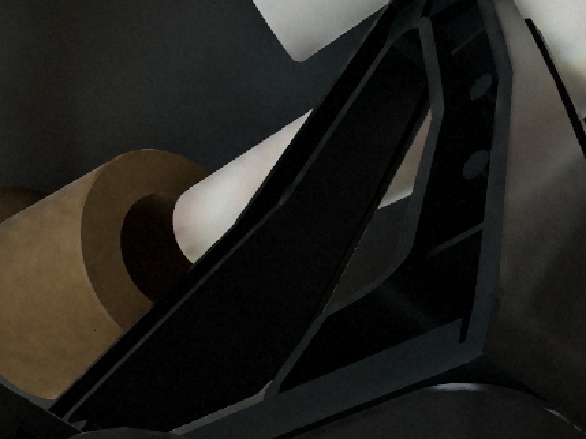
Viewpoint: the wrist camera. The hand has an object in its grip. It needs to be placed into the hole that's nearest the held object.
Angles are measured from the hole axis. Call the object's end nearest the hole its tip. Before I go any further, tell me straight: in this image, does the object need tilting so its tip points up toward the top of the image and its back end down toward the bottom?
Yes
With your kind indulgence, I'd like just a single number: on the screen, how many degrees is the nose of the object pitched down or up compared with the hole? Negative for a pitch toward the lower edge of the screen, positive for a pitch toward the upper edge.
-3°
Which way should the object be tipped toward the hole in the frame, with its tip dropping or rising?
rising
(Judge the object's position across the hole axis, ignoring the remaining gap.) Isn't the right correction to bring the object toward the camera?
Yes
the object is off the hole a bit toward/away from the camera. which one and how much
away, 5.1 mm
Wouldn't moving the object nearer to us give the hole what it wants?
Yes
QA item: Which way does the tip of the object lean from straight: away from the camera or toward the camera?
The tip leans 3° toward the camera.
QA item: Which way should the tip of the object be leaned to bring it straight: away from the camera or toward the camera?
The tip should be leaned 3° away from the camera.
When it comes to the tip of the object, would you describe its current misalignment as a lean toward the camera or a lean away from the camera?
Toward
